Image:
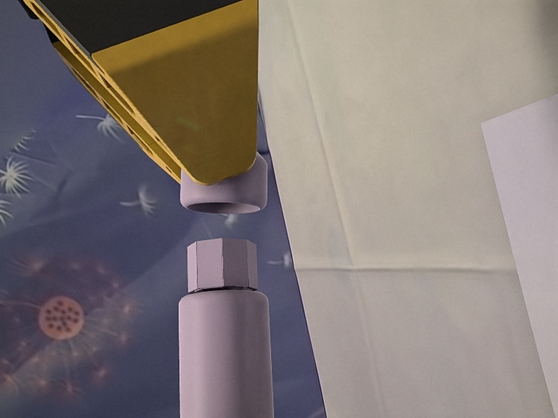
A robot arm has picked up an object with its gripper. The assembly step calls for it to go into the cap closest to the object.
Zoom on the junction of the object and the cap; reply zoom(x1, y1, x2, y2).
zoom(90, 128, 380, 418)
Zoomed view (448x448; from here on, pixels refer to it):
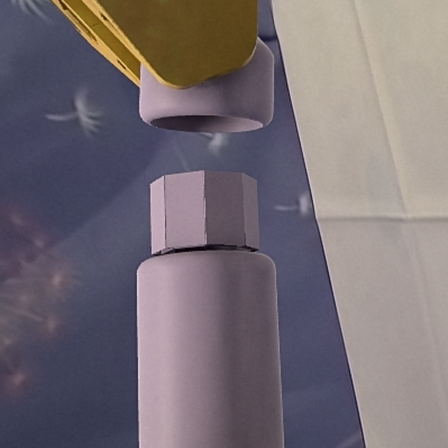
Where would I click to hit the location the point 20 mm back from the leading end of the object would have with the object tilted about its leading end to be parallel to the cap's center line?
[200, 308]
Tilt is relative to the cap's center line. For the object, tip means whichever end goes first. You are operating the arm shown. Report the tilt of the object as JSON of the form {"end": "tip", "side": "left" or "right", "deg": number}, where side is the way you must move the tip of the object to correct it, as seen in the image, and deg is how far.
{"end": "tip", "side": "right", "deg": 3}
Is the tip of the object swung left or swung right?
It's swung left.
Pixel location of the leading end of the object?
[203, 182]
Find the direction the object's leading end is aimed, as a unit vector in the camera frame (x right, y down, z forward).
[-0.05, -0.96, 0.26]
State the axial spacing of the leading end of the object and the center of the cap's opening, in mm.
9 mm
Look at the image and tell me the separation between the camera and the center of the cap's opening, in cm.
16.8 cm
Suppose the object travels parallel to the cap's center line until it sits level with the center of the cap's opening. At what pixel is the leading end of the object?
[205, 123]
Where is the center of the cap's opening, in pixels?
[206, 124]
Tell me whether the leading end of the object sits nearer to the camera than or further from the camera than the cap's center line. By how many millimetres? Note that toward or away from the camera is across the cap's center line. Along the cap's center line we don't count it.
nearer, 1 mm
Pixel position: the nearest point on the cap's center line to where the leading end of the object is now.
[205, 182]
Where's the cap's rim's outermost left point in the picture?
[149, 122]
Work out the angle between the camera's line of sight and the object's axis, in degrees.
78°
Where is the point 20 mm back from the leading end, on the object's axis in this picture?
[207, 308]
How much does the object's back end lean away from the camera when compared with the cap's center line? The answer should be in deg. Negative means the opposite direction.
-7
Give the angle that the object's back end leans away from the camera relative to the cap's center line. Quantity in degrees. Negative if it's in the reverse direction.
-7
